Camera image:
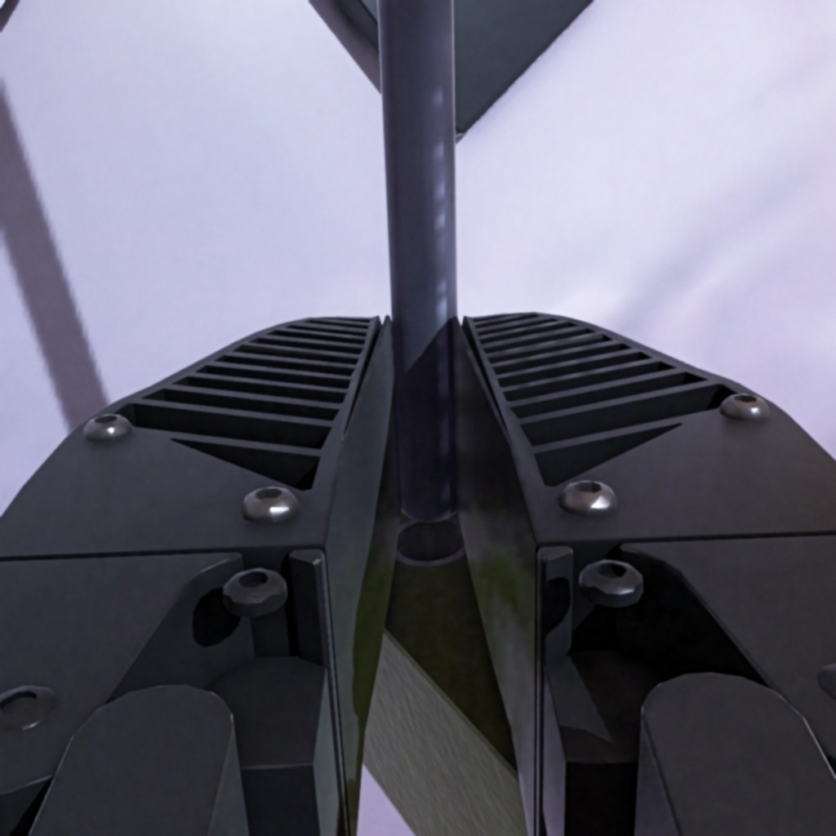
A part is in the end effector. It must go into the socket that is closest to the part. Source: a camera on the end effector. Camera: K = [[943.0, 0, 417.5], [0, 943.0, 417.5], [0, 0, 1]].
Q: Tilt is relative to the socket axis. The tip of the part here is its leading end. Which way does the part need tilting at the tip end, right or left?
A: Right
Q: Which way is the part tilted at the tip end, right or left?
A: Left
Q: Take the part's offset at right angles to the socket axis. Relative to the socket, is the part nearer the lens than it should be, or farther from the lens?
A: Farther
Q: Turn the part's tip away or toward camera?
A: away
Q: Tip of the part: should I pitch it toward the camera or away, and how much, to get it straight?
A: Away, 2.8°
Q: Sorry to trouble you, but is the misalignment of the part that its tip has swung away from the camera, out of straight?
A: No
